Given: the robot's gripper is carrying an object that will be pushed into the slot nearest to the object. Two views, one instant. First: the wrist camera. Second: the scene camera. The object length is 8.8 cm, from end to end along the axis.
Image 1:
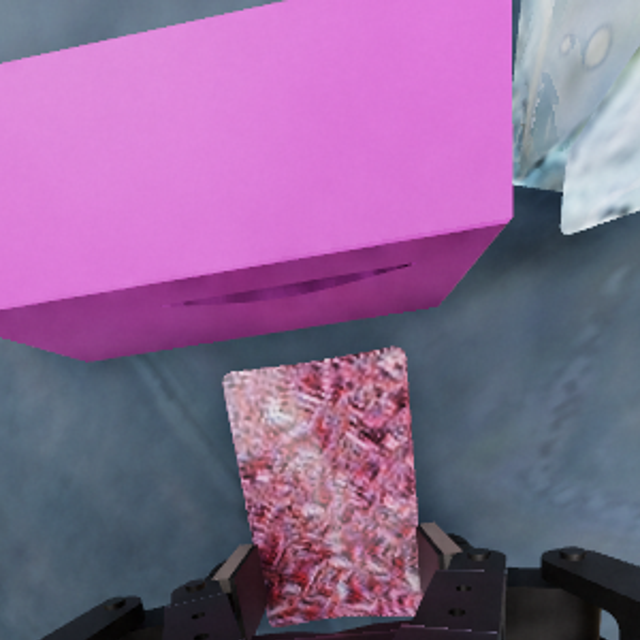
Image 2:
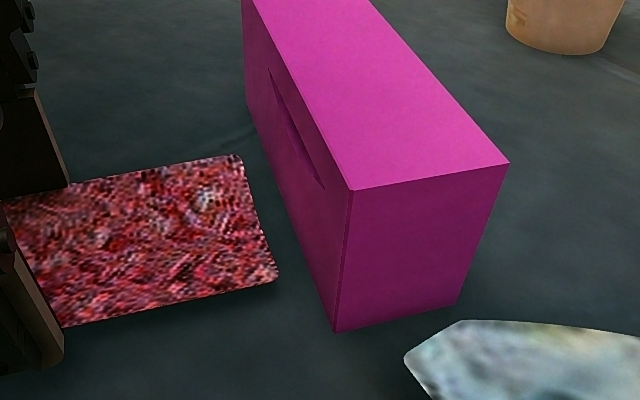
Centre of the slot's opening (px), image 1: (286, 291)
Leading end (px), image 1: (311, 360)
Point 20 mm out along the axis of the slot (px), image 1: (298, 382)
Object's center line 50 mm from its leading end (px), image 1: (332, 519)
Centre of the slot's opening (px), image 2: (292, 131)
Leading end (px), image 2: (258, 215)
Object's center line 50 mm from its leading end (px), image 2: (87, 250)
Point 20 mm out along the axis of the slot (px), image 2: (220, 142)
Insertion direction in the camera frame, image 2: [0.95, -0.17, 0.25]
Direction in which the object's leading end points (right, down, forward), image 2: [0.95, -0.19, 0.25]
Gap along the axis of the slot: 10.9 mm
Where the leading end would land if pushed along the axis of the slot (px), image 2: (293, 209)
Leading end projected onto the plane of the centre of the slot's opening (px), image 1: (306, 320)
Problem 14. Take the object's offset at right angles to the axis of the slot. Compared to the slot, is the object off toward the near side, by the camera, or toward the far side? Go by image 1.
Toward the far side, 27.6 mm.
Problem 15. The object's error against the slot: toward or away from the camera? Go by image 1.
Away
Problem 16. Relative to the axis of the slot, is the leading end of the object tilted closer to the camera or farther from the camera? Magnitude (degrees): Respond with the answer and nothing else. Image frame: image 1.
Closer, 1 degree
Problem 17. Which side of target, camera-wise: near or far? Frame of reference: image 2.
Far.
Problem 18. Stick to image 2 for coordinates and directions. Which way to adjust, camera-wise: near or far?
Near.
